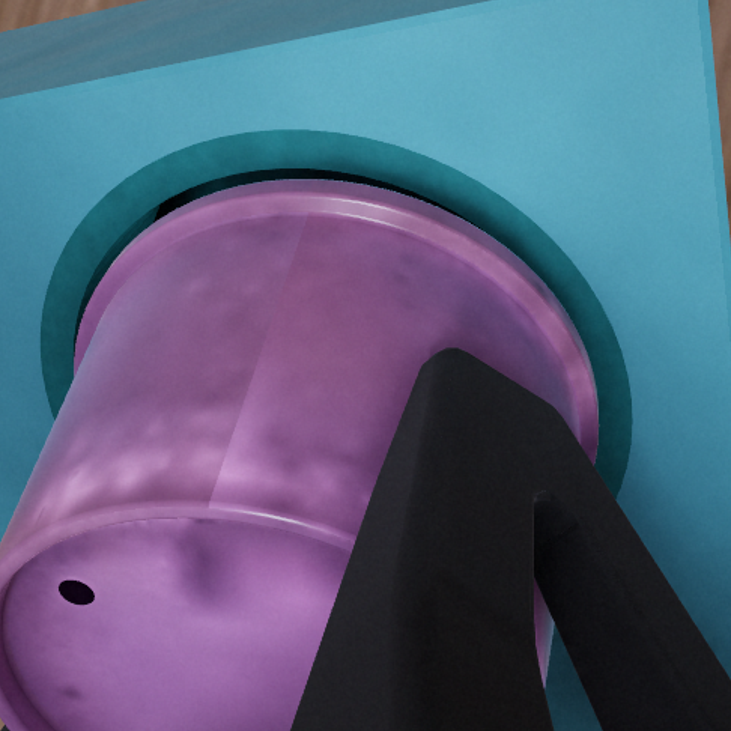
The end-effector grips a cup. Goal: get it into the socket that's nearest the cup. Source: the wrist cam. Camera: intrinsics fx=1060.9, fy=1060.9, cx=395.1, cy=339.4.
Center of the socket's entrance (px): (325, 416)
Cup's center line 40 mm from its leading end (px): (250, 704)
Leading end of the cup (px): (335, 409)
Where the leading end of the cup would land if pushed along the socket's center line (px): (344, 386)
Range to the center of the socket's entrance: 13.1 cm
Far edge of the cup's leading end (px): (271, 568)
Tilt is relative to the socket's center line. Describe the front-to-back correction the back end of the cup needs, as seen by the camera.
Leaning toward the camera
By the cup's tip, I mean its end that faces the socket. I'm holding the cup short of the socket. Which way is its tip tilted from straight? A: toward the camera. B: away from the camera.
A
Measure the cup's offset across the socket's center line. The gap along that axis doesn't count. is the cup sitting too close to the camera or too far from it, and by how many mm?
too close to the camera, 5.4 mm
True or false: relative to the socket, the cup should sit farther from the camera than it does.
True
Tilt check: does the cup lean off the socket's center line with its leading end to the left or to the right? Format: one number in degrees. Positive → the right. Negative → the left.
-4
